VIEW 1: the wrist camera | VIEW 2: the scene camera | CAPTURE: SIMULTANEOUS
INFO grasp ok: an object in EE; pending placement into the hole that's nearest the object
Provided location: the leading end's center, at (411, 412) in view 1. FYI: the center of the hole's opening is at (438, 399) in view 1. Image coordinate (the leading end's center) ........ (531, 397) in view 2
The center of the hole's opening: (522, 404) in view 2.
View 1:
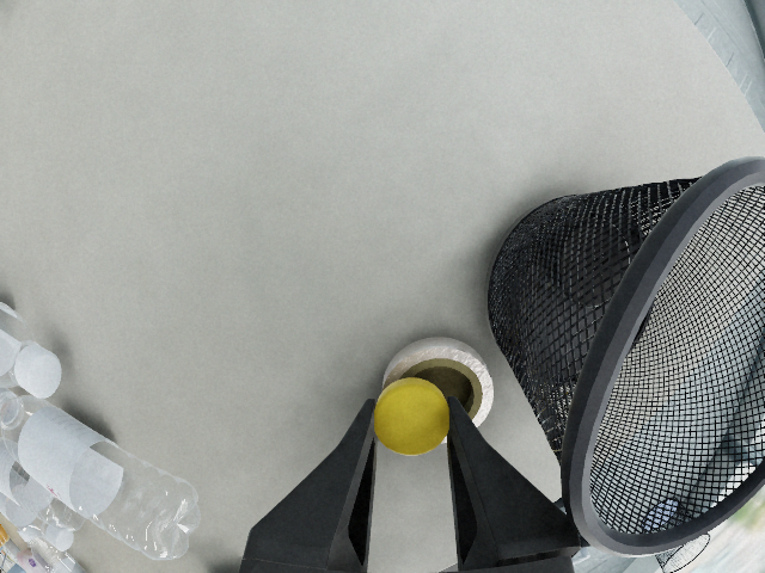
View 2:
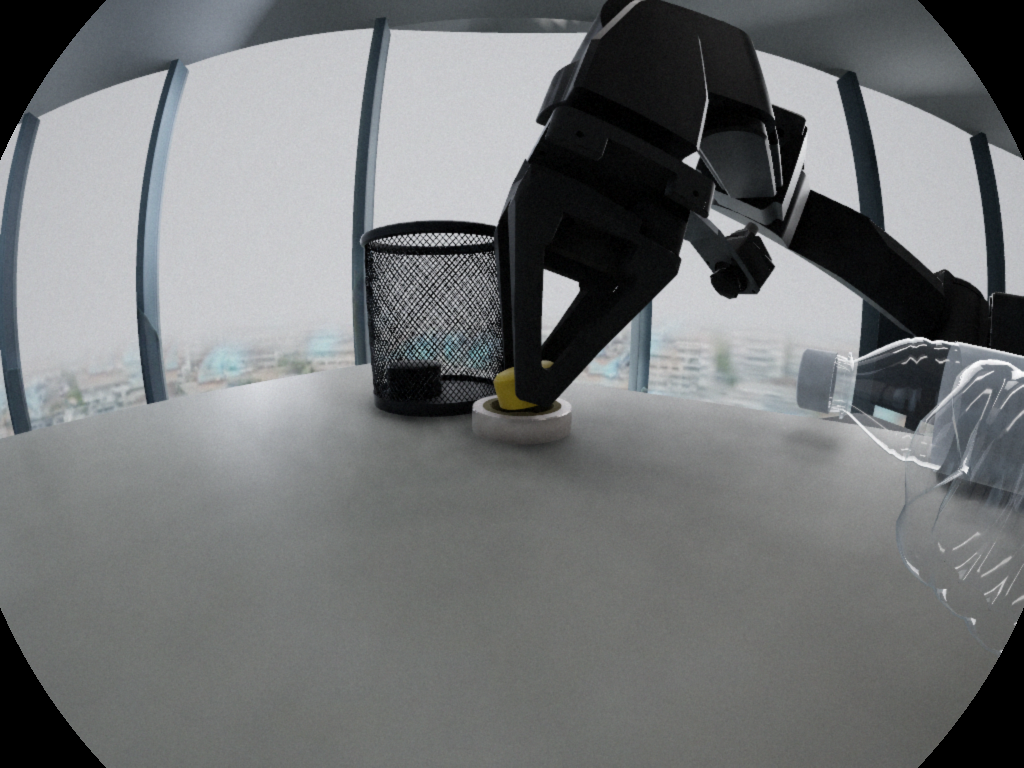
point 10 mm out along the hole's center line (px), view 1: (439, 411)
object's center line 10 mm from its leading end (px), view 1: (411, 419)
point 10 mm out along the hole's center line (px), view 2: (522, 384)
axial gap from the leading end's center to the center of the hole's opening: 6.4 mm
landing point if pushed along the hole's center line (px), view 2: (531, 411)
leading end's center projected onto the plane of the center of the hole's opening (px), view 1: (411, 404)
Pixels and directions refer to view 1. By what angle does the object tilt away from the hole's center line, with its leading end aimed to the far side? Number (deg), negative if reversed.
15
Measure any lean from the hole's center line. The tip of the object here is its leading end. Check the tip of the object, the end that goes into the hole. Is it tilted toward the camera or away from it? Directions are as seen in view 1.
Away from it
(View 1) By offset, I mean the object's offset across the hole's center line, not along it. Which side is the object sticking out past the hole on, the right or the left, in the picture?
left
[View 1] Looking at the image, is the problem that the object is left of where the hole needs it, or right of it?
It's left of it.
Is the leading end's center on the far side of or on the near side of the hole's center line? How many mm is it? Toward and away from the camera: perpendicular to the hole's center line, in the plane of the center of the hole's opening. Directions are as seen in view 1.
far side, 1.5 mm
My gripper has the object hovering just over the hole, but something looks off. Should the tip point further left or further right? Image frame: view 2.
Further left.
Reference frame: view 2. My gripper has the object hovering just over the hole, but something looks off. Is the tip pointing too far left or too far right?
Too far right.
